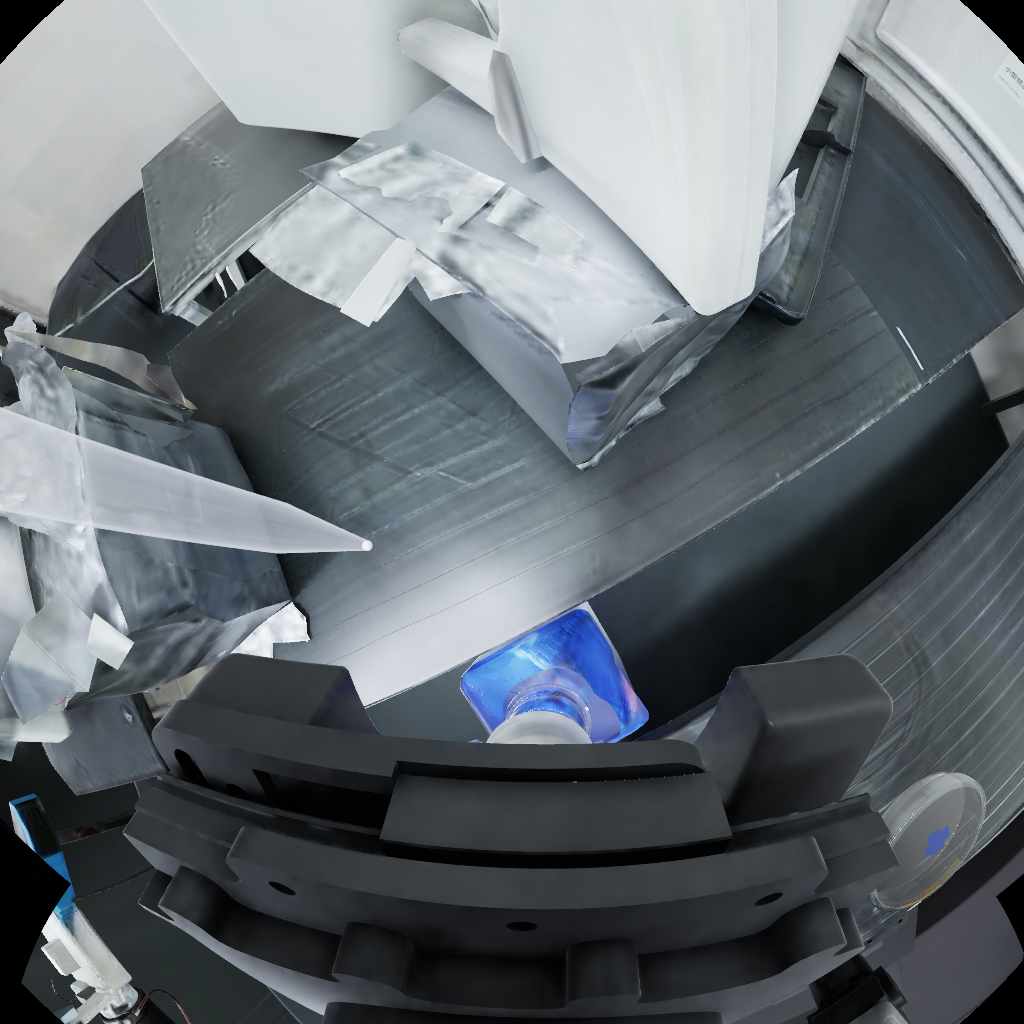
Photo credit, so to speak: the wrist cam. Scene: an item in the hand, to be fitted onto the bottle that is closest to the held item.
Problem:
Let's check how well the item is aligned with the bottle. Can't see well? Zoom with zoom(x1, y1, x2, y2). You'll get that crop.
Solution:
zoom(440, 650, 630, 840)
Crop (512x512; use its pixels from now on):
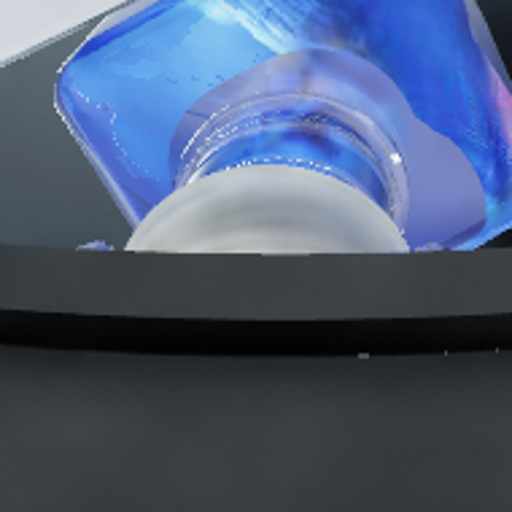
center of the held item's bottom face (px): [266, 300]

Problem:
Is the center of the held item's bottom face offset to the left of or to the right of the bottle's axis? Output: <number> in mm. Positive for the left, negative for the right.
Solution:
0.2
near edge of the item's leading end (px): [288, 164]

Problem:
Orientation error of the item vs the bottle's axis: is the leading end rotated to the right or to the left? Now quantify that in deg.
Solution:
left, 3.8°

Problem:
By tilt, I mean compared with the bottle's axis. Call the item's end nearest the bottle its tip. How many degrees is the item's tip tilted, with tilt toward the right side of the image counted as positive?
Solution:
-3.8°
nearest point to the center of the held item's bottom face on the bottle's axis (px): [267, 299]
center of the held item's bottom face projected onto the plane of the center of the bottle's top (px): [273, 258]
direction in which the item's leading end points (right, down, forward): [0.06, 0.09, 0.99]
